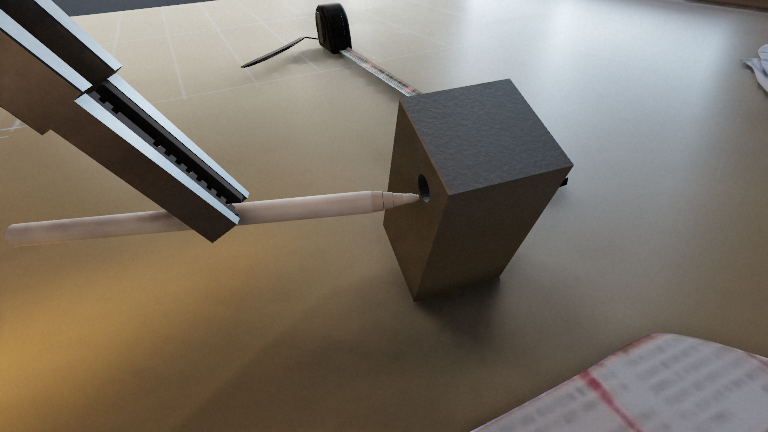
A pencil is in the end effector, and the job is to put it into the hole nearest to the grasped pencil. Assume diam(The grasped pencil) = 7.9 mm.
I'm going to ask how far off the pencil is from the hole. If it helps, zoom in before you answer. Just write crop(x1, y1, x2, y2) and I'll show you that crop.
crop(320, 130, 450, 260)
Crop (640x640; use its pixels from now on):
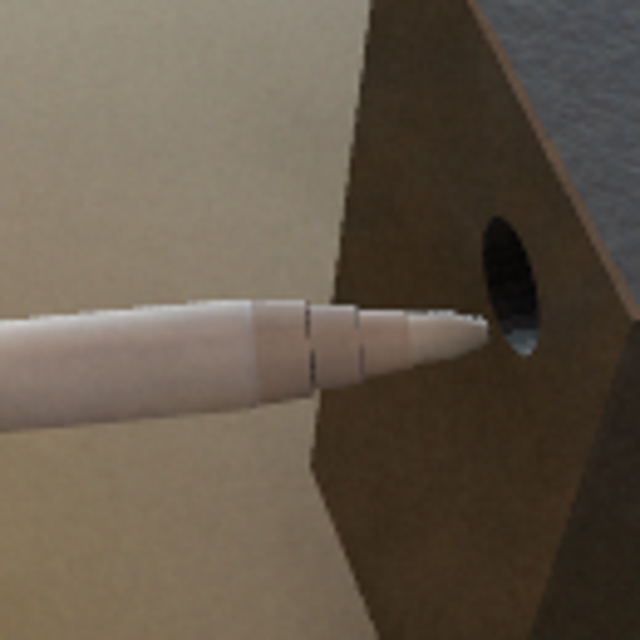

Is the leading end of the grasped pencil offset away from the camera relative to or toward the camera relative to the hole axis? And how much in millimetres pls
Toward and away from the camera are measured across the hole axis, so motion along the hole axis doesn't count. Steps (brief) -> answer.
Leading end at x=492, y=331, hole at x=510, y=286
Gap along the axis ≈ 1.9 mm
Pushed straight in, it lands at x=517, y=325
Its miss has a component of 2.5 px away from the camera
Scale that way ≈ 4.71 px/mm
Offset = 2.5 / 4.71 = 0.5 mm
Answer: Away, 0.5 mm

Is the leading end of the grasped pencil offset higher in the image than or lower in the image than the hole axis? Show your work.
Leading end at x=492, y=331, hole at x=510, y=286
Gap along the axis ≈ 1.9 mm
Pushed straight in, it lands at x=517, y=325
Its miss has a component of 40.2 px down in the image
Scale that way ≈ 13.91 px/mm
Offset = 40.2 / 13.91 = 2.9 mm
Answer: Lower

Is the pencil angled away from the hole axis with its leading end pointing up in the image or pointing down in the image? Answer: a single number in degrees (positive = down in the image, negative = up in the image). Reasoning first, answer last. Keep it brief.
Leading end at x=492, y=331
30 mm back along its center line: x=76, y=370
If it were straight, that would be at x=87, y=428
The difference has a component of 59.2 px up in the image
At about 14.26 px/mm, that's 59.2 / 14.26 = 4.2 mm
Its rear end leans asin(4.2 / 30) = 8° that way, so its leading end points down in the image
Answer: 8

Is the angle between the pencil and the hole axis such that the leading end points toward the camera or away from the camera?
Toward

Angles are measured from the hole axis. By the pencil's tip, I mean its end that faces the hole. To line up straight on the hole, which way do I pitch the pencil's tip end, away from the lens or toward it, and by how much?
Away from the lens, 14°
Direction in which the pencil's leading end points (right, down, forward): [1.00, -0.09, 0.00]
